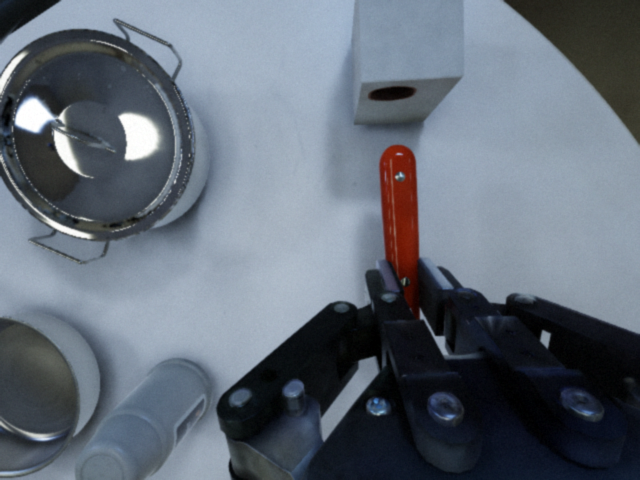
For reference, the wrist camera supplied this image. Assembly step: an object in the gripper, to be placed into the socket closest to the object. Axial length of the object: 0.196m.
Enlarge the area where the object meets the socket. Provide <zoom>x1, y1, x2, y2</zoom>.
<zoom>260, 40, 500, 280</zoom>
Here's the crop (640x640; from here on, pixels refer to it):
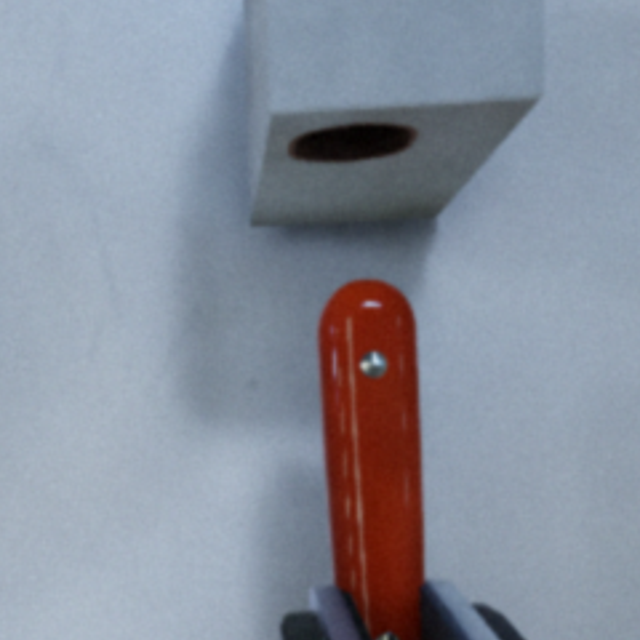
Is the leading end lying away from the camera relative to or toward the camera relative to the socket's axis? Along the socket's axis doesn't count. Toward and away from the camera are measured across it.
away
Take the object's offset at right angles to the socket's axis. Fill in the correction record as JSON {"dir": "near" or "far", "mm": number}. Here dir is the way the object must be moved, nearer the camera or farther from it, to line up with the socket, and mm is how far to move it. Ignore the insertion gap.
{"dir": "near", "mm": 6}
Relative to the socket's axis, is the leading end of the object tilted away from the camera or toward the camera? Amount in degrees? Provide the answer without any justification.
away, 2°
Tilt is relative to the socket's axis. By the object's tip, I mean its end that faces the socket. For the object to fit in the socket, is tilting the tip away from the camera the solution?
No
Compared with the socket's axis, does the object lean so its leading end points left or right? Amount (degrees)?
left, 2°
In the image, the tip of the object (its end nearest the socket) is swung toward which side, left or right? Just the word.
left
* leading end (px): x=362, y=280
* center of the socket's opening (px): x=351, y=143
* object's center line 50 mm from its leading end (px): x=376, y=550
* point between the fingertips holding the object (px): x=375, y=630
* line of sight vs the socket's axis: 70°
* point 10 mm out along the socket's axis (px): x=353, y=201
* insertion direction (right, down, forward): [-0.04, -1.00, -0.06]
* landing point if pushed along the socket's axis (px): x=360, y=155
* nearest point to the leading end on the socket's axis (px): x=354, y=273
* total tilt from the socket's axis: 3°
